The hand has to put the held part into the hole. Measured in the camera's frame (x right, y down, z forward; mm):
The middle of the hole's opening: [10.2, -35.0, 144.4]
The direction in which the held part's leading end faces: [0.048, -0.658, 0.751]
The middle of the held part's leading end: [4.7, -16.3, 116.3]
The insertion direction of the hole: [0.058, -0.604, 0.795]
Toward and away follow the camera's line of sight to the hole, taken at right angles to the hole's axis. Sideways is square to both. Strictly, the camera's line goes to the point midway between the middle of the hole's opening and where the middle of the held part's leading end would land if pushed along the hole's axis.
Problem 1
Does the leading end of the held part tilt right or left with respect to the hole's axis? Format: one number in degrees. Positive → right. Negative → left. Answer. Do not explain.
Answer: -1
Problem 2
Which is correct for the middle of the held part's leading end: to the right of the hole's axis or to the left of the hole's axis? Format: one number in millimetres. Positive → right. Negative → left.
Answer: -3.5
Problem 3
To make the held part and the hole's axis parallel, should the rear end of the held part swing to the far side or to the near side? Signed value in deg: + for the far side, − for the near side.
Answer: -4
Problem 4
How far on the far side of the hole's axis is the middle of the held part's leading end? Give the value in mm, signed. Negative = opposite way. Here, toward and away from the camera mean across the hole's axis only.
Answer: -2.1
